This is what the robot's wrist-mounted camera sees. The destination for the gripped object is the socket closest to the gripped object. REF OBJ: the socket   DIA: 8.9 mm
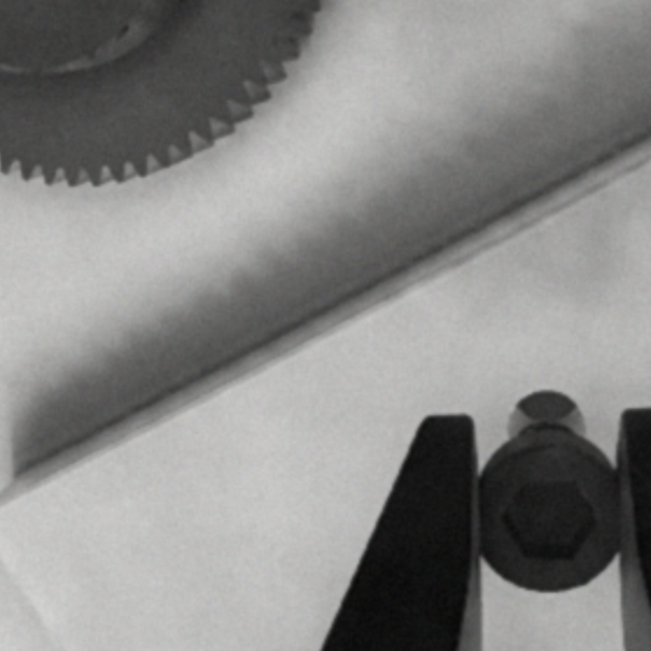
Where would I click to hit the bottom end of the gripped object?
x=546, y=459
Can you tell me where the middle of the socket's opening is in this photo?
x=546, y=426
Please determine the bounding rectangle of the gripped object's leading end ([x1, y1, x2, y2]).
[507, 420, 585, 496]
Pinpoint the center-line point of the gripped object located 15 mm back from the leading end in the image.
x=547, y=487
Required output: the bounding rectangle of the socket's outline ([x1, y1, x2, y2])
[508, 391, 584, 461]
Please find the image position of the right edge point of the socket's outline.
x=584, y=426
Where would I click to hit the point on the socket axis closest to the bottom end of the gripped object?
x=545, y=478
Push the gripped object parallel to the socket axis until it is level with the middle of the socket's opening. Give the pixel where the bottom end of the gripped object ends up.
x=546, y=409
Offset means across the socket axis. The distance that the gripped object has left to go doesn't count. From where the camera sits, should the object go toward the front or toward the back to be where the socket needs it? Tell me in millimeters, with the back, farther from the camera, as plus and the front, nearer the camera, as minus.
+2.2 mm
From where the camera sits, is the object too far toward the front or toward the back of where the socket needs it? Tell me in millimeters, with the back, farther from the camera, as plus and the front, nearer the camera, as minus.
-2.2 mm
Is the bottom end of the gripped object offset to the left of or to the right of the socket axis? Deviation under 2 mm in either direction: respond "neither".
neither
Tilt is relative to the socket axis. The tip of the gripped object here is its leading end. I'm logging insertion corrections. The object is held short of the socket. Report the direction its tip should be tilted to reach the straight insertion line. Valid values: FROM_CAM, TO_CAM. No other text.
TO_CAM
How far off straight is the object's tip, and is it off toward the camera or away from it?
12°, away from the camera
